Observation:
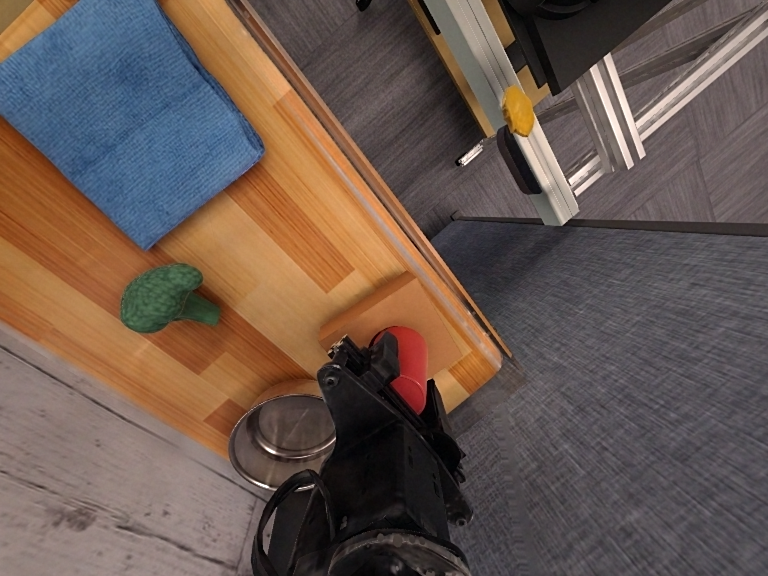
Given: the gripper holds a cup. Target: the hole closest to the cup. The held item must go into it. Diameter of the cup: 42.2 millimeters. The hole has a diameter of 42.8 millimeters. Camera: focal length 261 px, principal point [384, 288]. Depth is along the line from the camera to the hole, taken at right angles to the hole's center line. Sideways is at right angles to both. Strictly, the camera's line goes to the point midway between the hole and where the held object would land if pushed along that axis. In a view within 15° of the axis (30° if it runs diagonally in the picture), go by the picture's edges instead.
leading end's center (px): [400, 351]
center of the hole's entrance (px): [394, 351]
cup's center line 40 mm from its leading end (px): [398, 384]
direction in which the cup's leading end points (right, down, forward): [0.09, -0.28, 0.96]
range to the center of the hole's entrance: 21.0 cm
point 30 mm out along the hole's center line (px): [404, 373]
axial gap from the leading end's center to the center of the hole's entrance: 6 mm
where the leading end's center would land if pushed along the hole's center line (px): [398, 348]
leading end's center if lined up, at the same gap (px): [396, 355]
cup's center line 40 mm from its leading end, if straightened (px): [415, 384]

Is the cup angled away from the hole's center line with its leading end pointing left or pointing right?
right

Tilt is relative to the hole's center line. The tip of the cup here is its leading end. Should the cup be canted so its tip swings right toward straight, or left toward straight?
Left

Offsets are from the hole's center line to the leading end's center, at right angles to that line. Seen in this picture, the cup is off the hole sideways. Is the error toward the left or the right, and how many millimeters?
Toward the right, 4 mm

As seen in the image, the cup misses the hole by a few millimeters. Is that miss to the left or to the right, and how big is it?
To the right, 4 mm
